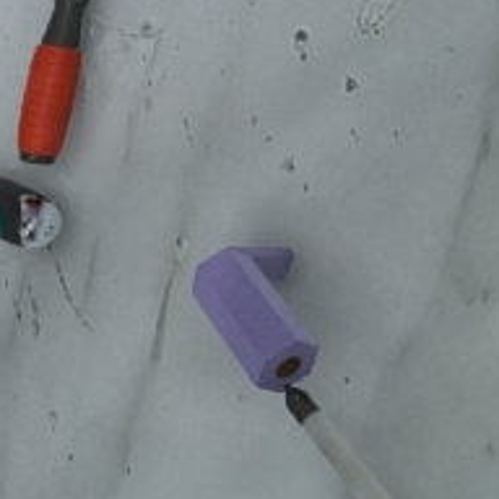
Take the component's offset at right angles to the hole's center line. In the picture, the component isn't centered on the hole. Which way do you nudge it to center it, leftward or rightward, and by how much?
Rightward, 3.1 mm
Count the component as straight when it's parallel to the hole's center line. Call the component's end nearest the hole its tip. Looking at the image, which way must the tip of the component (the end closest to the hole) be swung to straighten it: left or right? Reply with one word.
right
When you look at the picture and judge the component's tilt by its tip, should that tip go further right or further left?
The tip should go further right.
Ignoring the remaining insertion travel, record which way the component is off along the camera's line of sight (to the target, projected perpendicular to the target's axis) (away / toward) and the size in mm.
Away, 3.3 mm
